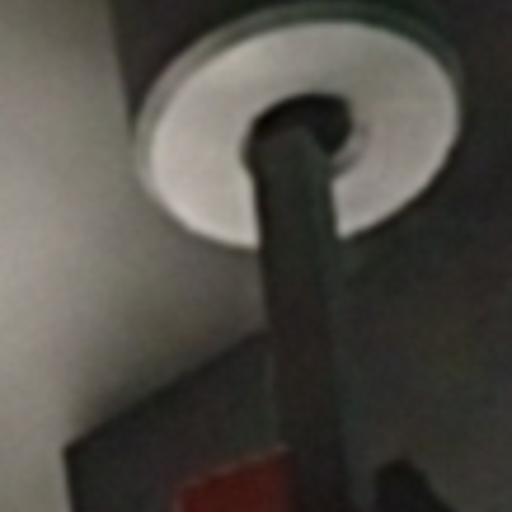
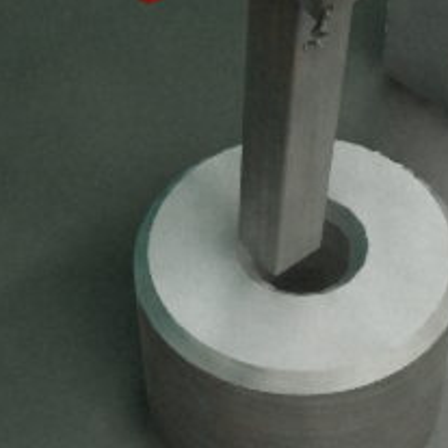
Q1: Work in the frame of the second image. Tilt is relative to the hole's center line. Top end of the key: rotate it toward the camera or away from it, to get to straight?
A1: Away
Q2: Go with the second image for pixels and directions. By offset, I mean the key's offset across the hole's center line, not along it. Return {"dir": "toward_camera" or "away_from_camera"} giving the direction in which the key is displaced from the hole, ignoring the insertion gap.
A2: {"dir": "toward_camera"}
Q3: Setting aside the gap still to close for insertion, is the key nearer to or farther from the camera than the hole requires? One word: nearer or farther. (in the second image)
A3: nearer
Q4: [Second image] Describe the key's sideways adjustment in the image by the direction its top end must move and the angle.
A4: Left, 2.5°
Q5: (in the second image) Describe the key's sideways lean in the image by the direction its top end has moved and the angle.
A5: Right, 2.5°
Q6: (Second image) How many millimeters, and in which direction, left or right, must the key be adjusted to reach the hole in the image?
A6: 3 mm, right
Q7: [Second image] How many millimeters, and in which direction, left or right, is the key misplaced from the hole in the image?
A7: 3 mm, left
